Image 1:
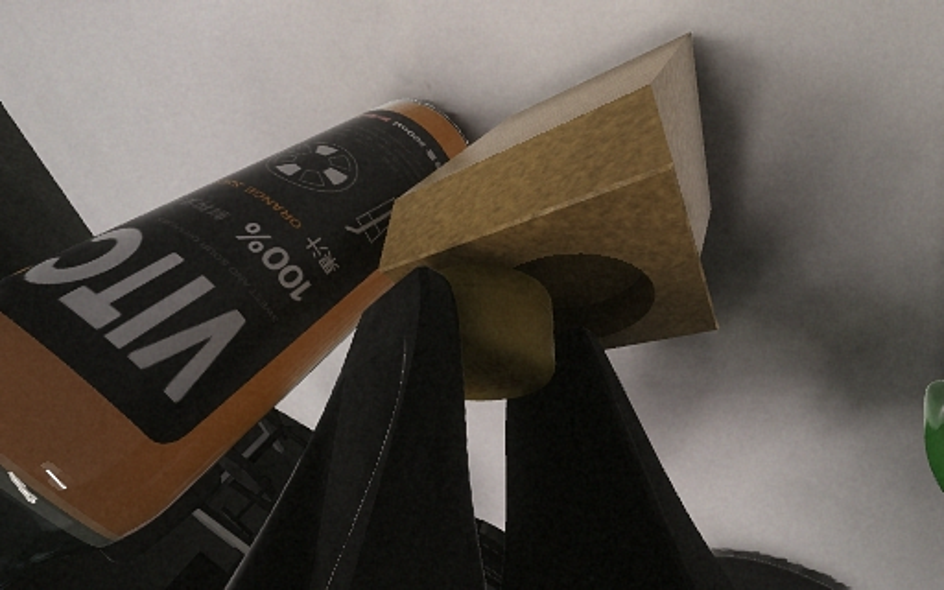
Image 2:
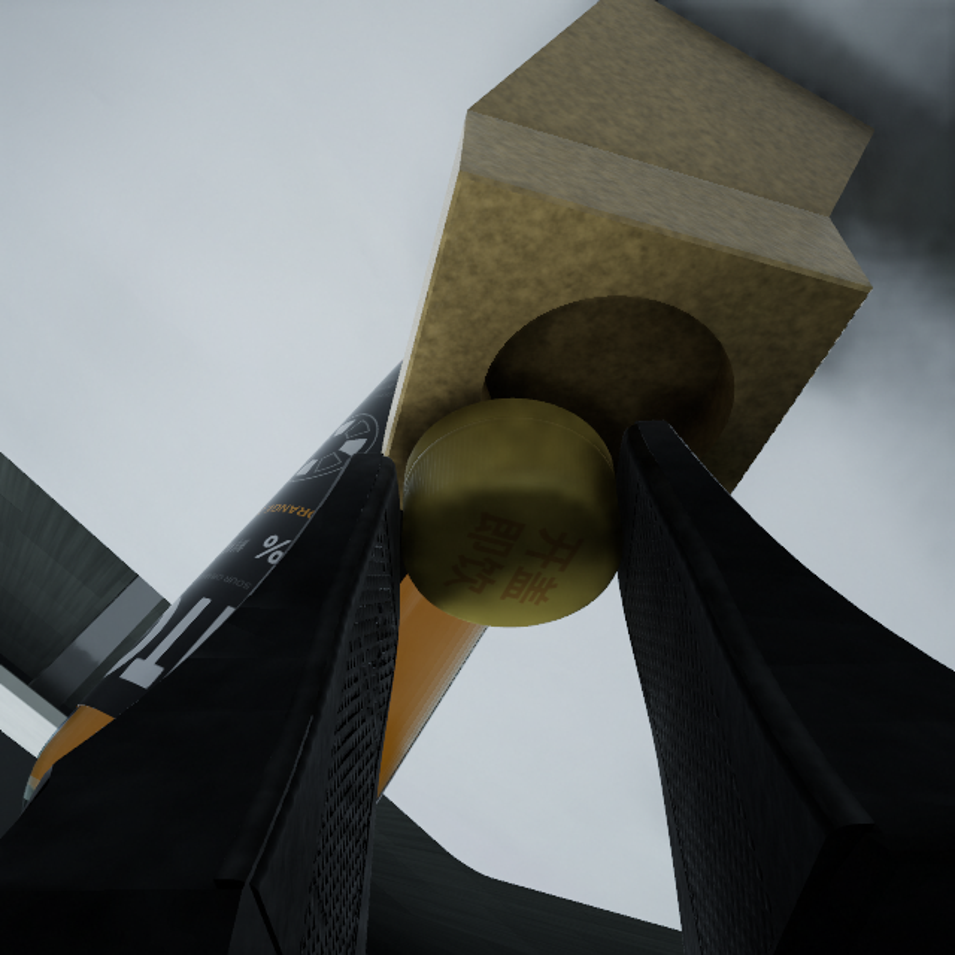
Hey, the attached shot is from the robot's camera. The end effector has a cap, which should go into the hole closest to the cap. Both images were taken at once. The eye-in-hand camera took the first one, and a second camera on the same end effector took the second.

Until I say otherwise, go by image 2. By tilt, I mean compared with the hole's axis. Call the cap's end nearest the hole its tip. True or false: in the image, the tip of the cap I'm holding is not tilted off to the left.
False

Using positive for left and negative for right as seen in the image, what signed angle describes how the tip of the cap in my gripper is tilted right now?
3°

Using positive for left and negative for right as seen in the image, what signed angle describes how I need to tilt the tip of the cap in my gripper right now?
-3°

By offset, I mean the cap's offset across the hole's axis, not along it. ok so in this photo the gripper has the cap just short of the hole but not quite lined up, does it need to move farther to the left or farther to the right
farther to the right

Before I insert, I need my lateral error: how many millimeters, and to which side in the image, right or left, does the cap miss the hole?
14.4 mm, left

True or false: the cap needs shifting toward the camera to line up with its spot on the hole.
True
